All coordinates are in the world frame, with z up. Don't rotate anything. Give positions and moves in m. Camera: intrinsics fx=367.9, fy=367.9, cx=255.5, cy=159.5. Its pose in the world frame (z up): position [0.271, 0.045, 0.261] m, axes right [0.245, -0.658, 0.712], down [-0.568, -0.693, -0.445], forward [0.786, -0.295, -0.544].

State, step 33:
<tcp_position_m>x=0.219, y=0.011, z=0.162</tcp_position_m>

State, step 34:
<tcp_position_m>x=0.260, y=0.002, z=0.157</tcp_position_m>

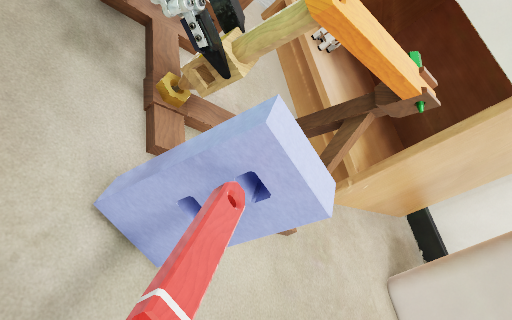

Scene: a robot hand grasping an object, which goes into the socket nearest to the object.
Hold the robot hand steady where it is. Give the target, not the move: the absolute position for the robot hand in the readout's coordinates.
x=0.260, y=0.002, z=0.157

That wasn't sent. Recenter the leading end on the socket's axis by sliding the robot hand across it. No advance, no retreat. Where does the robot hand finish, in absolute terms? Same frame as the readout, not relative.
x=0.260, y=-0.008, z=0.159
